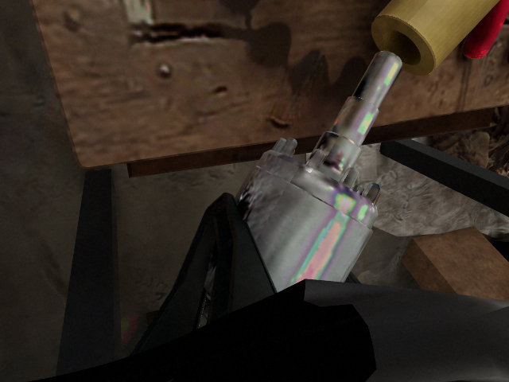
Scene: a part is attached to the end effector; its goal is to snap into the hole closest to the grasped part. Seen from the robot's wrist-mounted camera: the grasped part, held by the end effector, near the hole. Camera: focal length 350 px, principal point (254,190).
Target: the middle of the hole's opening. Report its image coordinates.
(401,47)
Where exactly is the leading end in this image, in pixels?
(389,58)
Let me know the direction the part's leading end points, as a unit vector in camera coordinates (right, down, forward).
[0.49, -0.87, -0.04]
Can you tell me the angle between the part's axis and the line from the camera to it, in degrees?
65 deg
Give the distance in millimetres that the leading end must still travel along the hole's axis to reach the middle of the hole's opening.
10 mm
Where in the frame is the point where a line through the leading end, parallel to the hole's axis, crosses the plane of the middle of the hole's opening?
(407,38)
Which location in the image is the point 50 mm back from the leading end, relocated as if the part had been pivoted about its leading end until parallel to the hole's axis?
(303,152)
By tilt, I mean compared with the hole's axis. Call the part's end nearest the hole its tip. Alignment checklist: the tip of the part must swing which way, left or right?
right
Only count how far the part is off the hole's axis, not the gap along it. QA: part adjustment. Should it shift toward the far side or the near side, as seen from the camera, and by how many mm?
Far side, 9 mm
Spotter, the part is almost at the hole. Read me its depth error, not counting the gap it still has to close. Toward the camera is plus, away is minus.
+9 mm
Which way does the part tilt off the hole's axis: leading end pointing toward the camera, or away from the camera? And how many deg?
Away, 2 deg
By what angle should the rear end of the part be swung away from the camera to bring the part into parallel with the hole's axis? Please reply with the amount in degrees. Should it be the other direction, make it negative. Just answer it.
+2
